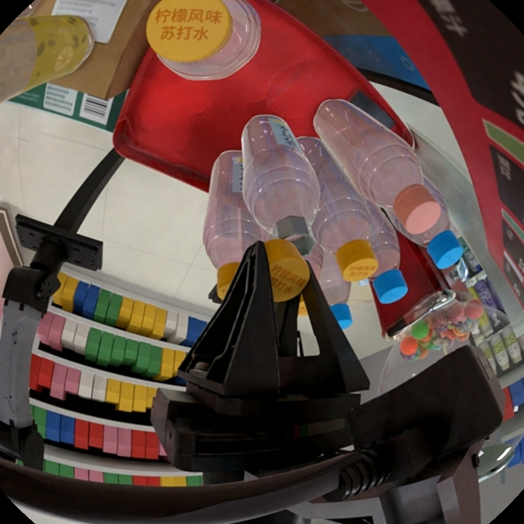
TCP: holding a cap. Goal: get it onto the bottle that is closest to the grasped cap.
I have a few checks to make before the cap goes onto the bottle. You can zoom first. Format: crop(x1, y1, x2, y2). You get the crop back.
crop(200, 190, 370, 360)
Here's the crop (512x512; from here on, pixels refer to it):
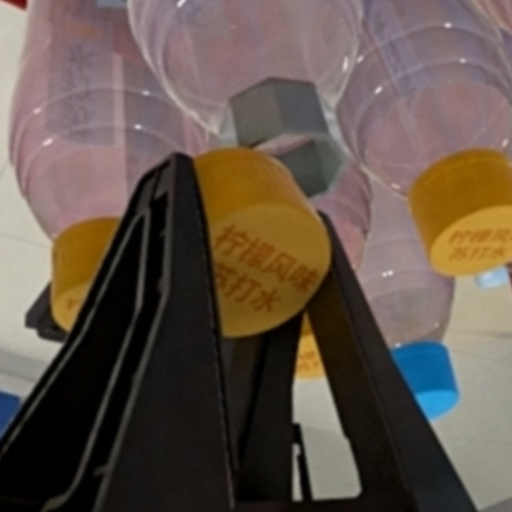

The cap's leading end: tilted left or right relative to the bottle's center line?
Left

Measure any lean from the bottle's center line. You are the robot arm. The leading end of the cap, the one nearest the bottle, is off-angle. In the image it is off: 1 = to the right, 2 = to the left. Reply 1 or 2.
2

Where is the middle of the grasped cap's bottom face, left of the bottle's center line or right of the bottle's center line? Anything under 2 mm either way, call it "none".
Left

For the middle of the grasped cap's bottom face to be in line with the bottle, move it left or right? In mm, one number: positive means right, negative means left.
14.7

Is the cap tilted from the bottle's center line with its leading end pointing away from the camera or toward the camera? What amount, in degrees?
Away, 15°

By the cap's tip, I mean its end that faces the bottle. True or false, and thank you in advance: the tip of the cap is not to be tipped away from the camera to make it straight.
True

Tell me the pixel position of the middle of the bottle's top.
(288, 172)

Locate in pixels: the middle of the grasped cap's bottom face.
(223, 218)

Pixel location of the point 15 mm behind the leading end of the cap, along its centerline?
(247, 262)

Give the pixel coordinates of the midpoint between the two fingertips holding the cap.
(236, 202)

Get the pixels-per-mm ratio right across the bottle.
4.8

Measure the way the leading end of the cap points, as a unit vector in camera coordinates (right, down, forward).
[-0.25, -0.54, 0.81]

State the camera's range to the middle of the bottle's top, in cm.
14.9 cm

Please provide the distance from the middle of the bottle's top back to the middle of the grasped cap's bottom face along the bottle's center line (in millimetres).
10.6 mm

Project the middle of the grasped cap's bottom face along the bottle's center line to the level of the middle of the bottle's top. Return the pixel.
(217, 178)
